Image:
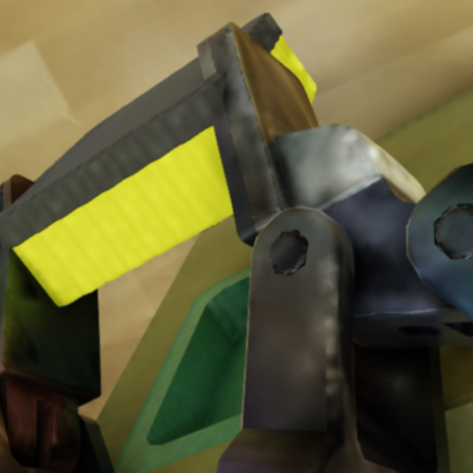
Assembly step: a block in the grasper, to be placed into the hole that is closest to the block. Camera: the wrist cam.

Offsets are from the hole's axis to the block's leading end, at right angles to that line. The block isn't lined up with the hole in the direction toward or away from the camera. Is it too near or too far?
Too near
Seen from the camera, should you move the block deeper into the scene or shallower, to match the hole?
Deeper
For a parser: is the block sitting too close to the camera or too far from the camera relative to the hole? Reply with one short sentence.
It is too close to the camera.
